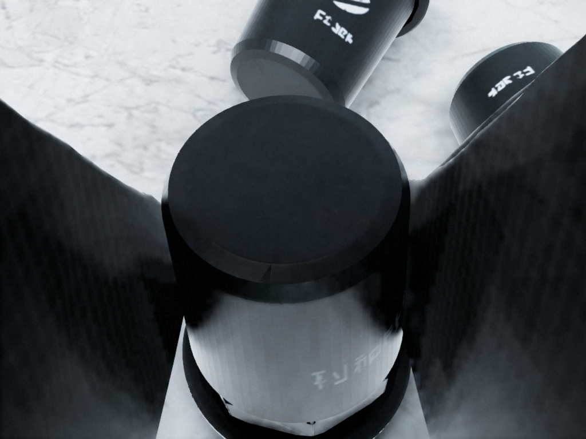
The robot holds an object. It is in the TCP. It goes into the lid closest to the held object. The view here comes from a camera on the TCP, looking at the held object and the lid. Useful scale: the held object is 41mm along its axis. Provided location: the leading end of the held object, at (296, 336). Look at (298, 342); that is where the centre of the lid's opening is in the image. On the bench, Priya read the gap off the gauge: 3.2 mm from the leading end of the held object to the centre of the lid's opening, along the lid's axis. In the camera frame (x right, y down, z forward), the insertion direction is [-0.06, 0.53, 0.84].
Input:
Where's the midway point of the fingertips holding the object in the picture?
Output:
(286, 188)
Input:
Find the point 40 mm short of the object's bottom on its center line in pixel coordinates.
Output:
(284, 182)
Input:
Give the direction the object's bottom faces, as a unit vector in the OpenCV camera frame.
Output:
[0.04, 0.55, 0.84]
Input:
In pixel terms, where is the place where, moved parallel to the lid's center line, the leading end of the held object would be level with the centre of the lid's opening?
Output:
(295, 343)
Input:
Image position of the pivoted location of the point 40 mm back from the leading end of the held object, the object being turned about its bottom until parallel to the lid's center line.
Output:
(322, 187)
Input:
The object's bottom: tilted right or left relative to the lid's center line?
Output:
Right
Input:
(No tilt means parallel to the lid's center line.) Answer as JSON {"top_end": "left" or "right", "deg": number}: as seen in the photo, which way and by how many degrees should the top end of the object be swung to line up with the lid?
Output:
{"top_end": "right", "deg": 5.5}
